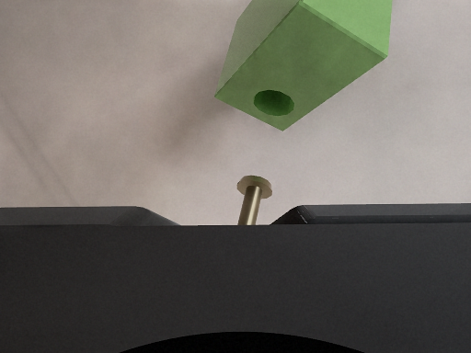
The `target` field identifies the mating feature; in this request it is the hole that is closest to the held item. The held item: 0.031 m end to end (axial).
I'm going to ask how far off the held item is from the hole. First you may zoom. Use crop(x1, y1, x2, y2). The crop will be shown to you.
crop(180, 60, 380, 260)
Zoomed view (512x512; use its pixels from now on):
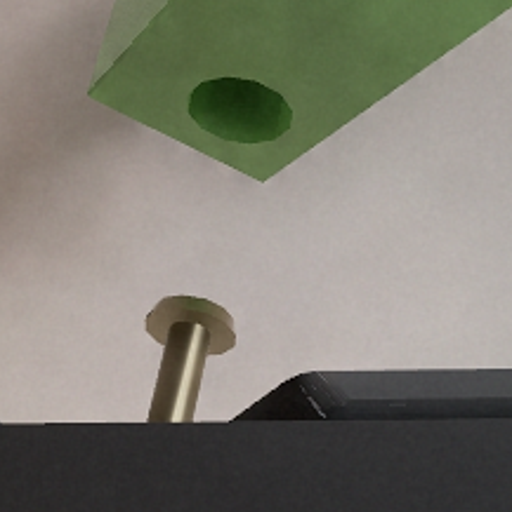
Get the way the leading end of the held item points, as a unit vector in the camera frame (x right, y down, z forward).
[0.22, -0.84, 0.50]
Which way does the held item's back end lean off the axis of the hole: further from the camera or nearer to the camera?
Nearer
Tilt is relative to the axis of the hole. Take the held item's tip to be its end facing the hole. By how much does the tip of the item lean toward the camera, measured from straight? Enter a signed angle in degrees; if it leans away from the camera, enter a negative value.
-5°
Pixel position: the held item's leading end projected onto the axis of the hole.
(193, 315)
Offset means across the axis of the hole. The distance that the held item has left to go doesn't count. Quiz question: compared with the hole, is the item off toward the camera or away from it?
Toward it
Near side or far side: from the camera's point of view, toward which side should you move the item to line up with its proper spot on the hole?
Far side
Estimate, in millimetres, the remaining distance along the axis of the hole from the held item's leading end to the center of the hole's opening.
29 mm
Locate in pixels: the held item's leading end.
(195, 309)
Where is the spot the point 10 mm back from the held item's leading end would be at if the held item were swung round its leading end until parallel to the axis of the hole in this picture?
(176, 391)
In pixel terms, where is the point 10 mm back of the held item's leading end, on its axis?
(177, 389)
